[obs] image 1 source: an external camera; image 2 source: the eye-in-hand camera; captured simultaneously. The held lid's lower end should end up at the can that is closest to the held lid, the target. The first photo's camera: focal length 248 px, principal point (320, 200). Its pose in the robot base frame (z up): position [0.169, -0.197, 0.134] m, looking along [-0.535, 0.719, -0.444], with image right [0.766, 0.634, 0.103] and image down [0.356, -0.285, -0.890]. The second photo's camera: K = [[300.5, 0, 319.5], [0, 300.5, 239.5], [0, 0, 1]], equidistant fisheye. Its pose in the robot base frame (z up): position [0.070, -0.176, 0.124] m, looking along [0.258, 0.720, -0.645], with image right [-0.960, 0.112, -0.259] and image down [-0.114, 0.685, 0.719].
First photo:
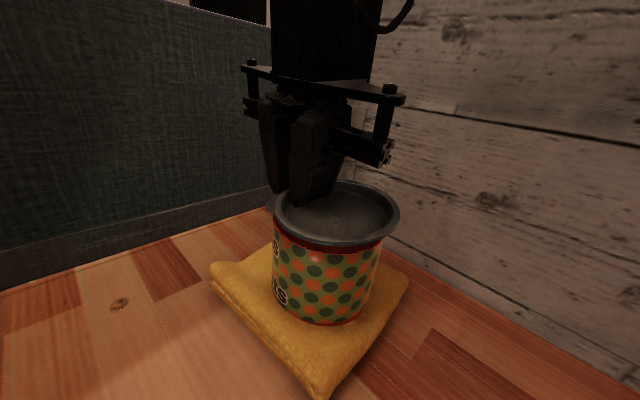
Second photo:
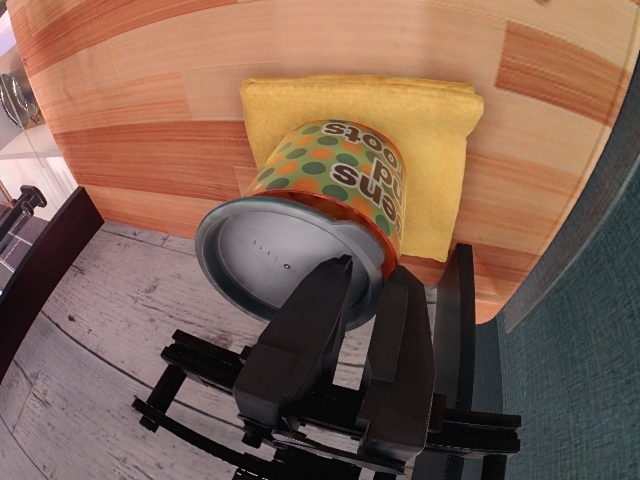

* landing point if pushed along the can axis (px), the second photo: (294, 255)
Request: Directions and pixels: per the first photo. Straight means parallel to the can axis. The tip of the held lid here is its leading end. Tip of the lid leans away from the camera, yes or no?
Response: Yes
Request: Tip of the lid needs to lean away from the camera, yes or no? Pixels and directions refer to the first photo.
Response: No
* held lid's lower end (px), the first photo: (335, 214)
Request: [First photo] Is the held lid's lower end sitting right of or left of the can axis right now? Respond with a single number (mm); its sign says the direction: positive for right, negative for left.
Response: 3.2
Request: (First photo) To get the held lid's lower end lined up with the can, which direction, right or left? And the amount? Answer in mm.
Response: left, 3.2 mm
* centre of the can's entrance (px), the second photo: (308, 261)
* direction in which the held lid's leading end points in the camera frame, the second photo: [0.23, -0.67, 0.71]
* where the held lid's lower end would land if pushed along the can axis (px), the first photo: (334, 223)
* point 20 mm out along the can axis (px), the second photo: (290, 309)
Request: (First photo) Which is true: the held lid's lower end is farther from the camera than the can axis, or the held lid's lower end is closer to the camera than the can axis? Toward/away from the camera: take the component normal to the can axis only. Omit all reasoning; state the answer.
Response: closer
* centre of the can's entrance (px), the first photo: (329, 218)
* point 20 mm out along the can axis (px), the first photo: (333, 186)
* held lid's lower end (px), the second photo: (288, 268)
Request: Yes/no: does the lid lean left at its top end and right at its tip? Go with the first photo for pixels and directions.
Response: yes
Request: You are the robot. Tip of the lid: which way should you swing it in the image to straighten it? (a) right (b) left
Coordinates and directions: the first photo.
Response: b
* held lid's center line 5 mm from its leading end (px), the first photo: (336, 206)
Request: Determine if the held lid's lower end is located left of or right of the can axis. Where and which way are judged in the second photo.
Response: left
